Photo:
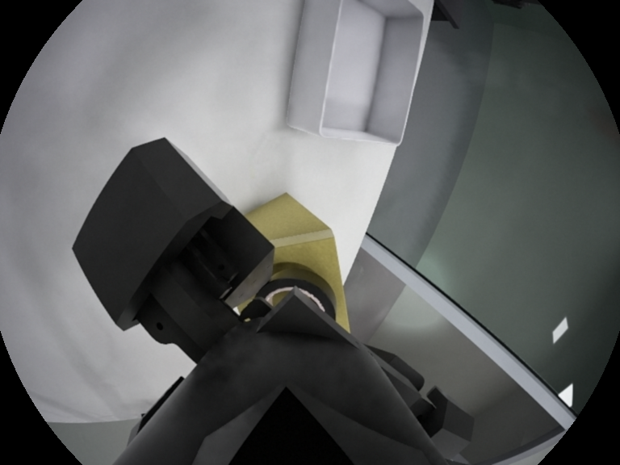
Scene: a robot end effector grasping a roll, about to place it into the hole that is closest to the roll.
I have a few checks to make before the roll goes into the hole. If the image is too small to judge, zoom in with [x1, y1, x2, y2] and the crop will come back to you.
[220, 220, 390, 390]
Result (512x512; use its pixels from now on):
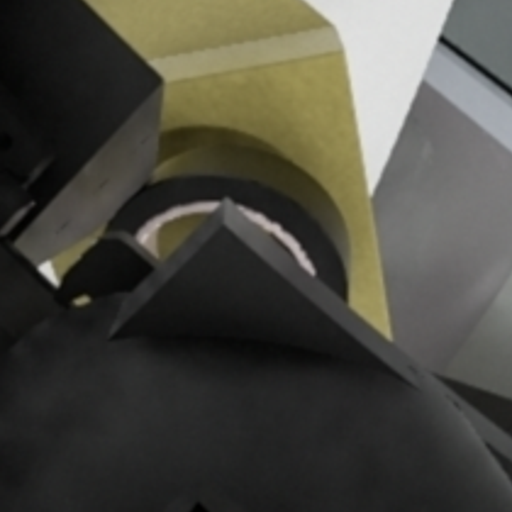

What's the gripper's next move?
Tilt the roll's rear end 6.6 degrees to the right, pivoting on its leading end. Shift the roll 7.1 mm to the left and 1.1 mm nearer to the camera. Then guide it straight in.
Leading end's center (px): [235, 253]
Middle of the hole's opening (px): [207, 235]
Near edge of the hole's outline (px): [228, 127]
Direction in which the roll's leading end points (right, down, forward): [0.13, -0.14, 0.98]
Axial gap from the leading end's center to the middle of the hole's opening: 3.8 mm
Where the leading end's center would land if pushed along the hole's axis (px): [236, 245]
